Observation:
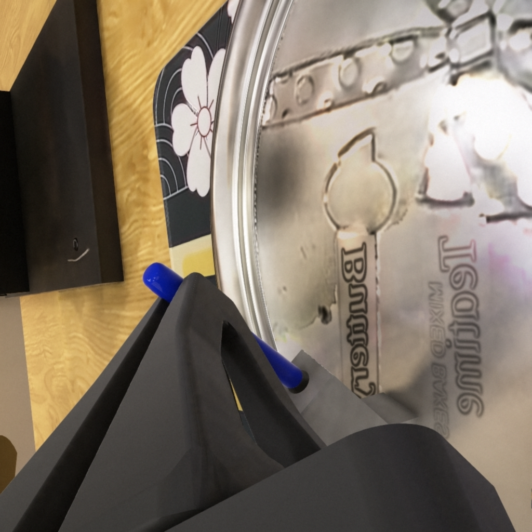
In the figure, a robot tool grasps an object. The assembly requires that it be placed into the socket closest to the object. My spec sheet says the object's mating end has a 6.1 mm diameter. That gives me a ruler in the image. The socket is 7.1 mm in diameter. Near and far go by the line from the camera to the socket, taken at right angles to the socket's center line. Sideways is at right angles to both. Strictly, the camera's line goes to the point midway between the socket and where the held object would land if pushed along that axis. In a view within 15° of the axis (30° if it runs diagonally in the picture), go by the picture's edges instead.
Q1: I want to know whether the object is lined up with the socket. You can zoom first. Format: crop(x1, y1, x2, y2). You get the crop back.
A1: crop(250, 320, 350, 420)
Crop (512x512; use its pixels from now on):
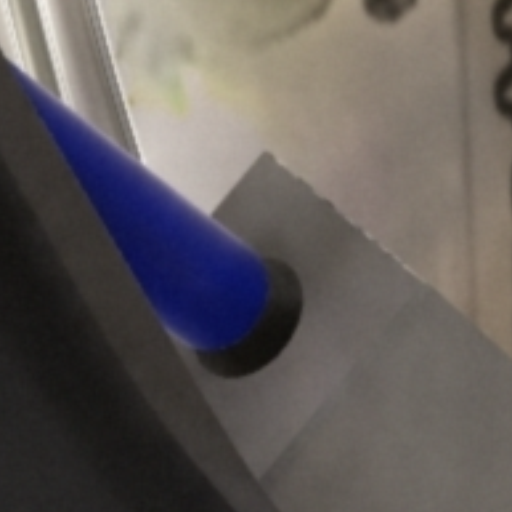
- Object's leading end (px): (224, 300)
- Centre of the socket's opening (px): (247, 317)
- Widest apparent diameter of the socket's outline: 134 px
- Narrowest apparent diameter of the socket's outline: 94 px
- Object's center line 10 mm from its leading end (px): (118, 220)
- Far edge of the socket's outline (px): (211, 287)
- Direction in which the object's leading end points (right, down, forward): [0.58, 0.53, 0.62]
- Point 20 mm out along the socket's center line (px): (27, 134)
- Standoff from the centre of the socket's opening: 1.8 mm
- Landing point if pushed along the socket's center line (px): (243, 315)
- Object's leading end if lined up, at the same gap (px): (228, 301)
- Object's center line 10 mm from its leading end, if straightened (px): (117, 211)
